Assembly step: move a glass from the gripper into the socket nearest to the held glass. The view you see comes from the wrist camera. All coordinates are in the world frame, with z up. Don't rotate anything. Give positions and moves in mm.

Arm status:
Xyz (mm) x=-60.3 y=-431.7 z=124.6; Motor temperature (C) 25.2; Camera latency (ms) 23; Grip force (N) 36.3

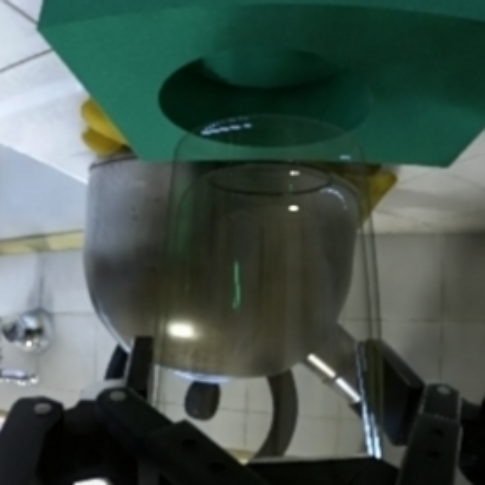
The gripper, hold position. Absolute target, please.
x=-60.3 y=-431.7 z=124.6
